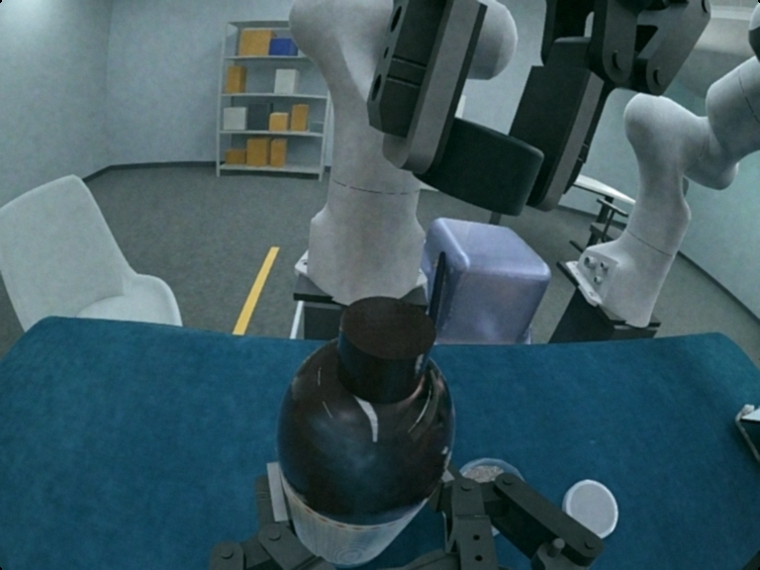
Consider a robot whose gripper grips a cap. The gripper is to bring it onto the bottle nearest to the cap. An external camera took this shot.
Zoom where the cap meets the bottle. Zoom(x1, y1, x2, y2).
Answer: zoom(220, 50, 580, 410)
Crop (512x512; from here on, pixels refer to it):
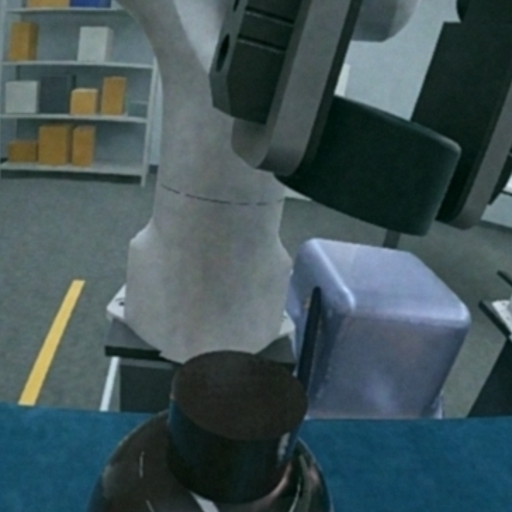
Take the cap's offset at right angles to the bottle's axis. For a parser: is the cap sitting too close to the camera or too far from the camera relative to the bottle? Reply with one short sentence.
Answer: It is too far from the camera.
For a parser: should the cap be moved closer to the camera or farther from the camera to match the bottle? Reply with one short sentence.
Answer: It should be moved closer to the camera.
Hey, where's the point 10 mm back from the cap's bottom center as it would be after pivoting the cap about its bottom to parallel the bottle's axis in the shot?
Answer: (365,143)
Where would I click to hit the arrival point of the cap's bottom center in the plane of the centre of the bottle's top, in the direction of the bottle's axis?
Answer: (308,359)
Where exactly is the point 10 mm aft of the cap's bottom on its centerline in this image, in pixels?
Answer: (371,145)
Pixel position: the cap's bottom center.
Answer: (351,200)
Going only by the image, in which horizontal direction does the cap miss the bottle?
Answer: Rightward
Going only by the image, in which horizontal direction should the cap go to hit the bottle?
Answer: Leftward
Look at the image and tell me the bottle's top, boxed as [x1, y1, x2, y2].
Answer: [171, 350, 308, 439]
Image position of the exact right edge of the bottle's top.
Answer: (308,407)
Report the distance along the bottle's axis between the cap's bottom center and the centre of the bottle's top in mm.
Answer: 32.7 mm
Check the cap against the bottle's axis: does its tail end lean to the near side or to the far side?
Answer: Far side
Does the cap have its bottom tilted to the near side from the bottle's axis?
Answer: Yes
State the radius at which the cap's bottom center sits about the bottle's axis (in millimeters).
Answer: 18.4
